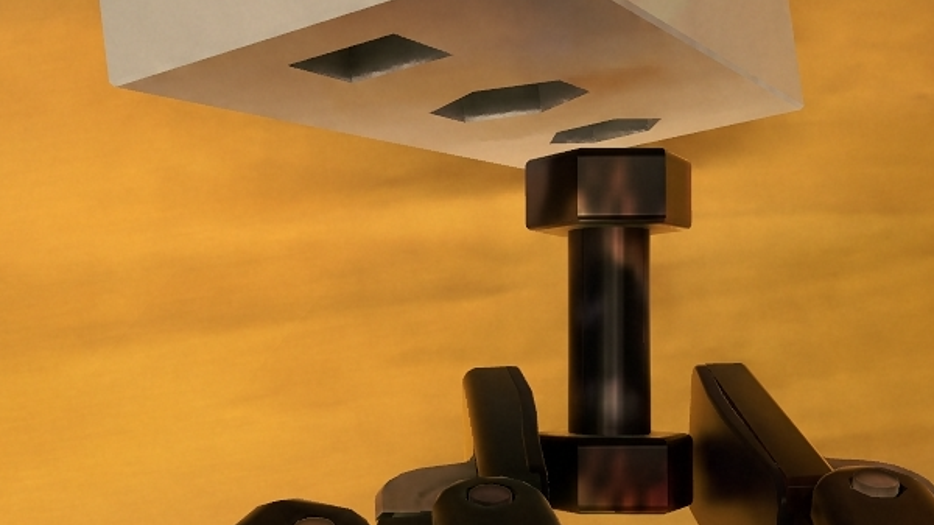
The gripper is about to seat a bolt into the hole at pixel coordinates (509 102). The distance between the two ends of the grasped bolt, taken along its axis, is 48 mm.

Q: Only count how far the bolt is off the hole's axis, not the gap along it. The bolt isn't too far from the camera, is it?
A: No, it isn't.

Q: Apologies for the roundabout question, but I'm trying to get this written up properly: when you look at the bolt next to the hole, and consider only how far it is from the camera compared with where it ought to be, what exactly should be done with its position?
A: Move it farther from the camera

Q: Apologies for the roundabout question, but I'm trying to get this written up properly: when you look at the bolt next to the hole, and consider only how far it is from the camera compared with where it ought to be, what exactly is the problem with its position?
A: It's too close to the camera

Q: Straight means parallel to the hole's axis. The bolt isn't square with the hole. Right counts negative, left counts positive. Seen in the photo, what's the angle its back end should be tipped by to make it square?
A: -8°

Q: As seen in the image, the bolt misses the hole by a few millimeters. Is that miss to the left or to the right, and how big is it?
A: To the right, 12.6 mm

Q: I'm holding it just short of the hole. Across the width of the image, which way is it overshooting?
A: To the right.
